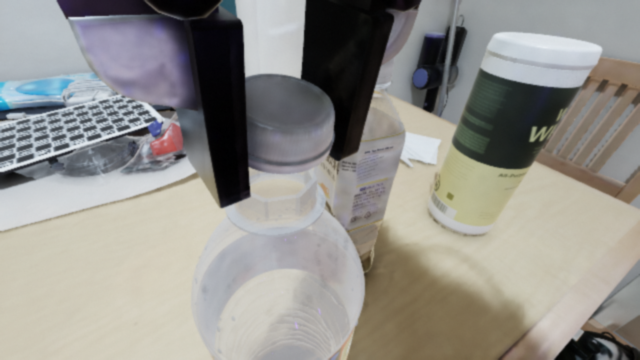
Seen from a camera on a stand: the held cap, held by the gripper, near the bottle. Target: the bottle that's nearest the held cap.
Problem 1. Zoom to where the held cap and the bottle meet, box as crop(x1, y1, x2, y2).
crop(170, 70, 370, 270)
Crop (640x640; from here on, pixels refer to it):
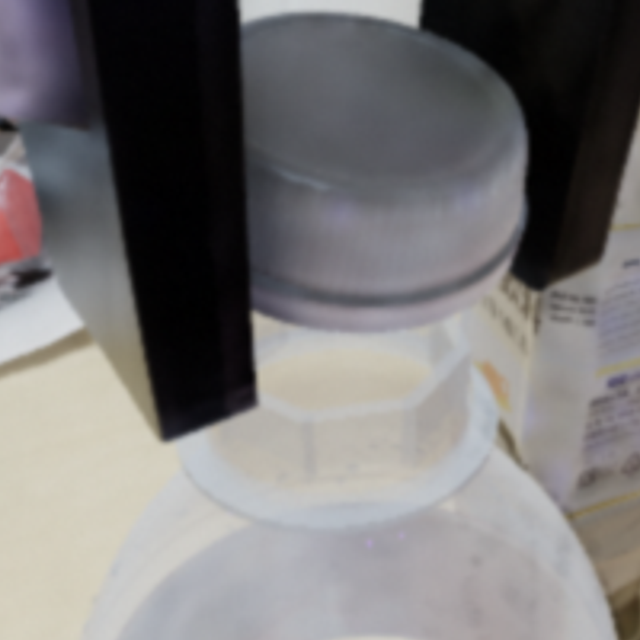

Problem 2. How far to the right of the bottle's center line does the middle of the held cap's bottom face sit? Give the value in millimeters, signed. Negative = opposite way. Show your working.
Bottom at (348, 211), bottle at (338, 333)
Gap along the axis ≈ 11.8 mm
Pushed straight on, it lands at (353, 328)
Its miss has a component of 15.1 px right
Scale that way ≈ 11.18 px/mm
Offset = 15.1 / 11.18 = 1.4 mm
Final answer: +1.4

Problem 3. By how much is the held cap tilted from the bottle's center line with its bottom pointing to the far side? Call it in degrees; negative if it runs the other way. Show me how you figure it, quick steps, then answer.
If it were straight, the held cap would be seen about 63° from end-on
It's seen about 49° from end-on
Its tail end leans 63 - 49 = 14° to the near side, so its bottom points to the far side
Final answer: +14

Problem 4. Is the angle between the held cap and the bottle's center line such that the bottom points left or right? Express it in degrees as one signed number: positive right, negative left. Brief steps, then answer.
Bottom at (348, 211)
10 mm back along its center line: (361, 109)
If it were straight, that would be at (343, 93)
The difference has a component of 16.2 px right
At about 13.47 px/mm, that's 16.2 / 13.47 = 1.2 mm
Its tail end leans asin(1.2 / 10) = 7° that way, so its bottom points left
Final answer: -7
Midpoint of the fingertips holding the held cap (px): (348, 284)
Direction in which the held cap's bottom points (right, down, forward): [-0.21, 0.64, 0.74]
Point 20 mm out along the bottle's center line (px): (326, 119)
